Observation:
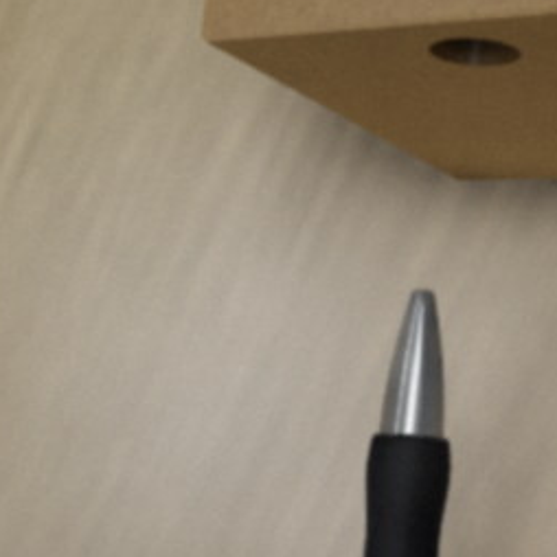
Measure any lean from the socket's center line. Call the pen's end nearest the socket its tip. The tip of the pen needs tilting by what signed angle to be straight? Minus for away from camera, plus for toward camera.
-4°
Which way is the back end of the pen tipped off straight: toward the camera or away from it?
The back end is tipped away from the camera.
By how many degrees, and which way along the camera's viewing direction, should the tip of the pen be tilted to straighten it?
4° away from the camera
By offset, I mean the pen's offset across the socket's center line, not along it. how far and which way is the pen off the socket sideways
3 mm left
